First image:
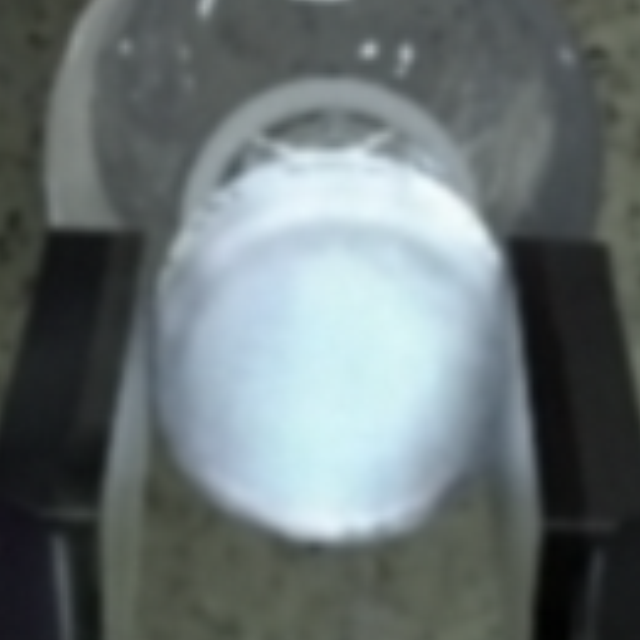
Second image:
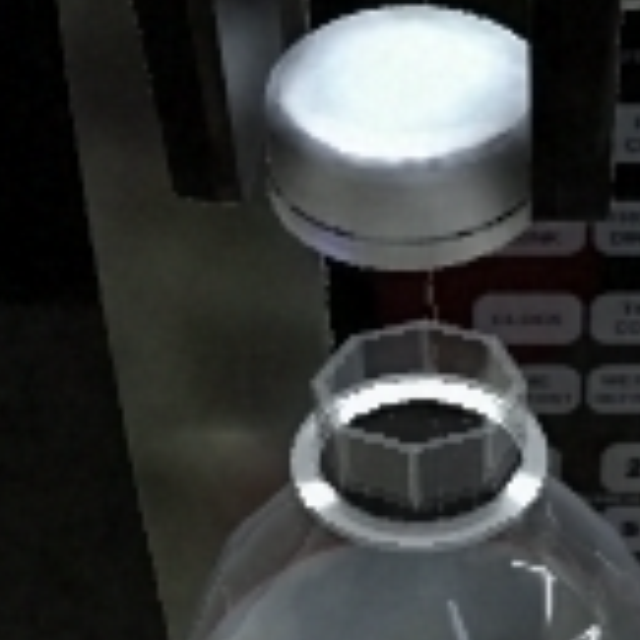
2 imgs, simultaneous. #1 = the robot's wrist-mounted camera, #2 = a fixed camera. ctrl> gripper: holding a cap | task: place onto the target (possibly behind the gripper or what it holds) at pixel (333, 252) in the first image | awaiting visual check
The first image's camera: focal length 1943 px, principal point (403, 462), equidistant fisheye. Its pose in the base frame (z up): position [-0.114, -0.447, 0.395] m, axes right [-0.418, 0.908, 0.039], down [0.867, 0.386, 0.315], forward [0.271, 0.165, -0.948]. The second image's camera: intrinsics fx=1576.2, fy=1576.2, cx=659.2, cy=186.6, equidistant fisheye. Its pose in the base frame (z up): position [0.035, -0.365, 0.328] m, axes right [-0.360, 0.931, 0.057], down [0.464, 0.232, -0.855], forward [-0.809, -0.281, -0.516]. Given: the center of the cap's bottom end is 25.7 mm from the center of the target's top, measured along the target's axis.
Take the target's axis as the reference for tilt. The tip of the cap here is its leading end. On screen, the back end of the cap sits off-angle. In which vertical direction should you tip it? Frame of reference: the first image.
Up
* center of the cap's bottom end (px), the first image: (333, 324)
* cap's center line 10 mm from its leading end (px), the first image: (332, 376)
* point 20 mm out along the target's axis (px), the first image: (334, 304)
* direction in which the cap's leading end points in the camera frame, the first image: [-0.03, -0.45, 0.89]
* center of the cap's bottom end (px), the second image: (409, 176)
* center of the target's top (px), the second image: (418, 382)
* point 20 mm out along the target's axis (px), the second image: (413, 224)
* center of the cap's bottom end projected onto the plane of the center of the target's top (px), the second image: (417, 383)
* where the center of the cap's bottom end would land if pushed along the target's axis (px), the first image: (332, 254)
